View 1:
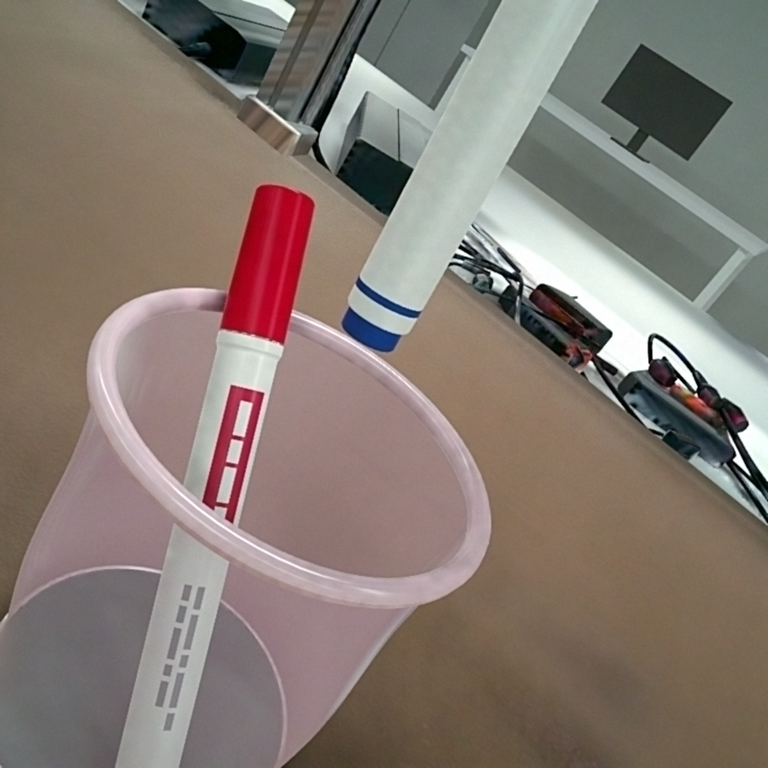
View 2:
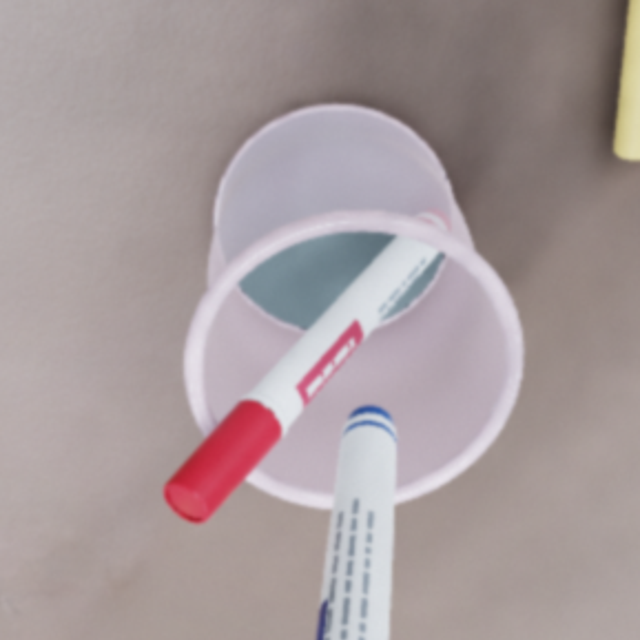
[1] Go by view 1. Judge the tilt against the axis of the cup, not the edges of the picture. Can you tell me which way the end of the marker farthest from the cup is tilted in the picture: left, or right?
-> Left
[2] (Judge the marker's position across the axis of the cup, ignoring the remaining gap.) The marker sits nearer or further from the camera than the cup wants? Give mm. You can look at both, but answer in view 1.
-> Nearer, 1 mm.
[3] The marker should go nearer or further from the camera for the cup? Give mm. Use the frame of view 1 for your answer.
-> Further, 1 mm.
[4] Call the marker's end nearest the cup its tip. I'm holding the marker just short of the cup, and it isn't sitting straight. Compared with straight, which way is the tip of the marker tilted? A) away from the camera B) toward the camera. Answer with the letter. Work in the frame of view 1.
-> B
